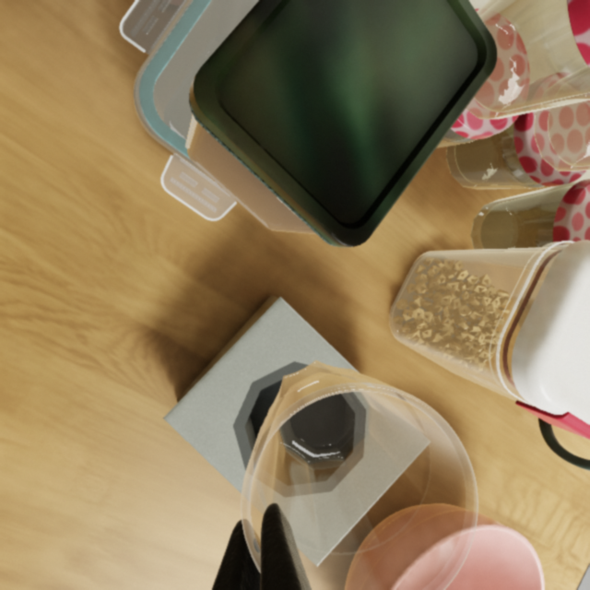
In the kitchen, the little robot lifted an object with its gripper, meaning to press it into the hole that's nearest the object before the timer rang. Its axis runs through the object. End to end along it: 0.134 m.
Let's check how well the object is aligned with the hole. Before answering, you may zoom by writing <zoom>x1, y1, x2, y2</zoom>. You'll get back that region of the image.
<zoom>190, 300, 440, 550</zoom>
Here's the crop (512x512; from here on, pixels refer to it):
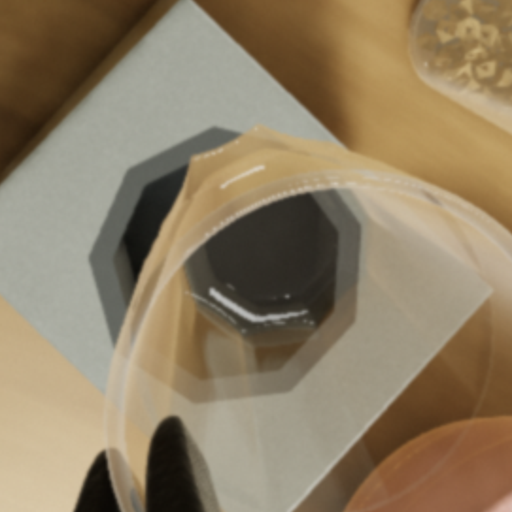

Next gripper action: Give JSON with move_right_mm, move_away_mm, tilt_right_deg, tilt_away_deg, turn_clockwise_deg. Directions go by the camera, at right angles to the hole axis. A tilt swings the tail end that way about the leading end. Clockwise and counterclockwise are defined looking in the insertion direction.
{"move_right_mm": -16.3, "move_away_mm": 7.9, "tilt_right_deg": 0, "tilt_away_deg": 0, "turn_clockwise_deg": 0}

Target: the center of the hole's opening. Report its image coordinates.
(228, 265)

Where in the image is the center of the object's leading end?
(268, 229)

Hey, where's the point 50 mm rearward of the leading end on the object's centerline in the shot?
(288, 274)

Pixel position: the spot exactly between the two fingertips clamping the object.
(145, 452)

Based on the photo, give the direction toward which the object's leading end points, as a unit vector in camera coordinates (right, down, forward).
[-0.04, 0.04, 1.00]

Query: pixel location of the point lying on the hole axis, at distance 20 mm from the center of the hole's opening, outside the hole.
(232, 284)

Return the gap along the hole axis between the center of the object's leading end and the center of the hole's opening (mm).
2.0 mm

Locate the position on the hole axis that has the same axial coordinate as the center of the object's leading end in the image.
(228, 267)

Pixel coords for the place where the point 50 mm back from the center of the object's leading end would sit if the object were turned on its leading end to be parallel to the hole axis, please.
(288, 274)

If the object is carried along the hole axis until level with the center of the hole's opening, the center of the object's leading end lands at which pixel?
(268, 227)

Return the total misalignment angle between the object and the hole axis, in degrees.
0.0°
